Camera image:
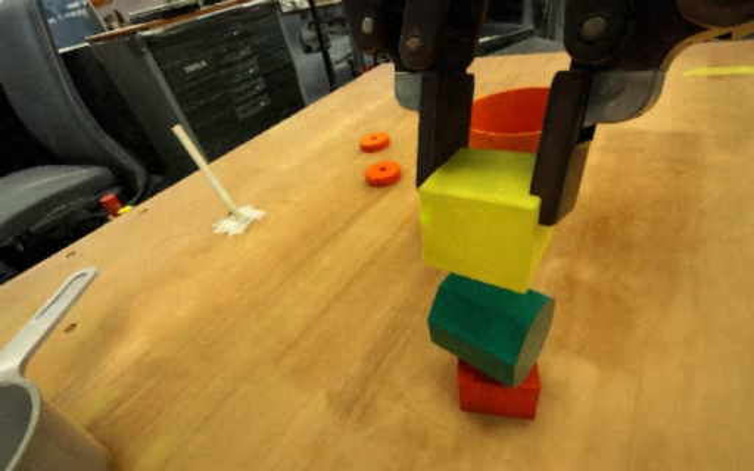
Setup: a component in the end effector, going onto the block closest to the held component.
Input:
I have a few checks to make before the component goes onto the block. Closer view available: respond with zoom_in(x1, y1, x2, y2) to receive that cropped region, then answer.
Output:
zoom_in(350, 130, 630, 410)
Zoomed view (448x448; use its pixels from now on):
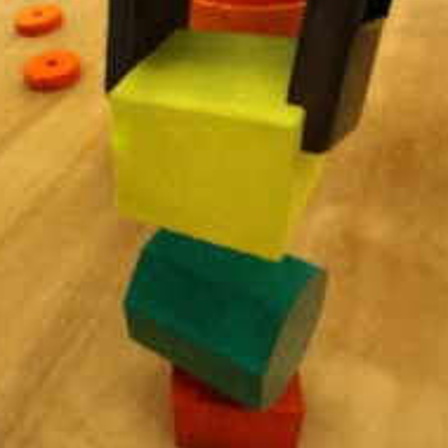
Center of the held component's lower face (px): [220, 191]
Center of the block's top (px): [223, 255]
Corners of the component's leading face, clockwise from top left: [175, 137], [325, 166], [280, 265], [115, 216]
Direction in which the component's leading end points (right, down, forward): [0.21, 0.77, 0.60]
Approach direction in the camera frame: [0.20, 0.77, 0.60]
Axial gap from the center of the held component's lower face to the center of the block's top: 25.2 mm
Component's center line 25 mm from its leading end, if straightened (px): [218, 92]
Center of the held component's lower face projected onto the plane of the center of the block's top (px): [221, 269]
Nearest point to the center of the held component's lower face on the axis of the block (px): [222, 177]

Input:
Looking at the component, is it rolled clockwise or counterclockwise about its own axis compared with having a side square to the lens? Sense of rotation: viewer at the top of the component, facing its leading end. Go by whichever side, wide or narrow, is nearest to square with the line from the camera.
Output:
Clockwise

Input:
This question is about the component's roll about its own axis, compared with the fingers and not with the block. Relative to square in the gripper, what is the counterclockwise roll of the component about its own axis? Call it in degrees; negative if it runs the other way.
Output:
+5.7

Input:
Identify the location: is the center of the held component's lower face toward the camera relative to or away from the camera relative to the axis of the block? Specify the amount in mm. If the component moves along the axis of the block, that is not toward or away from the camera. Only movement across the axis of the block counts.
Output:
Toward, 4.6 mm

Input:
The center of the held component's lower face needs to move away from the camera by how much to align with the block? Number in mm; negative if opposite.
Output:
+4.6

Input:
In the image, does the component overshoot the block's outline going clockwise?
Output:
No.

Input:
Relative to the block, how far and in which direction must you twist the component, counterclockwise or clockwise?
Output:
Twist it 7.6° clockwise.
